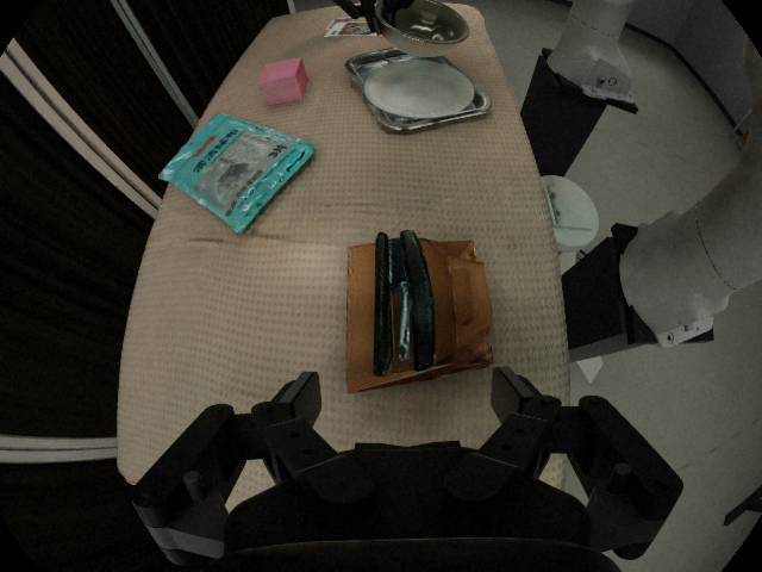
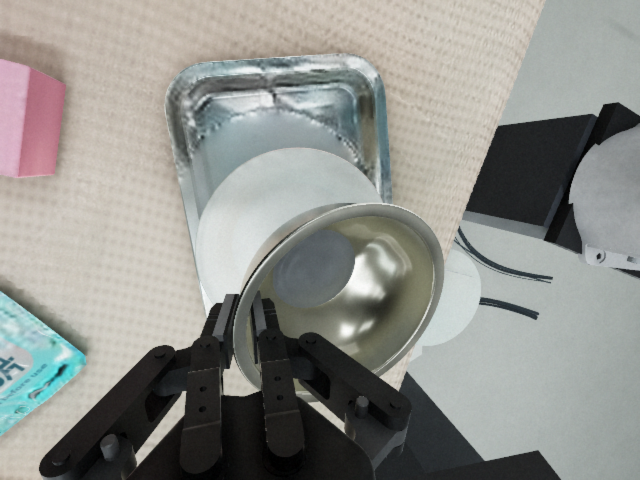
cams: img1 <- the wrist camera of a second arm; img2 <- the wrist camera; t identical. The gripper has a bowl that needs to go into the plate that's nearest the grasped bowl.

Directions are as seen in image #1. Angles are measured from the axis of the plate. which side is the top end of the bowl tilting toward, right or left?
right
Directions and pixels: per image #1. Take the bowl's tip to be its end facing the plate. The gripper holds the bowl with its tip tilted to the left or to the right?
The tip is tilted to the left.
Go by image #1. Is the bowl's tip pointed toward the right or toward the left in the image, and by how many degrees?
Toward the left, 13°
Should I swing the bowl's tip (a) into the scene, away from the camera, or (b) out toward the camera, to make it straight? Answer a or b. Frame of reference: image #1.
b
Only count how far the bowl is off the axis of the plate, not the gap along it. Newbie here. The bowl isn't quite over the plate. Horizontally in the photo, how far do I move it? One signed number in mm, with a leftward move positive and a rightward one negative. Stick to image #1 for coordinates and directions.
-8 mm
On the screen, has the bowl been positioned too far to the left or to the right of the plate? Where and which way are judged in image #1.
It has been positioned too far to the left.
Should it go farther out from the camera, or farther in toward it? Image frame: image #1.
Farther in toward the camera, 4 mm.
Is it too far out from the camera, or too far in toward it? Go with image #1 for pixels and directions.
Too far out from the camera, 4 mm.
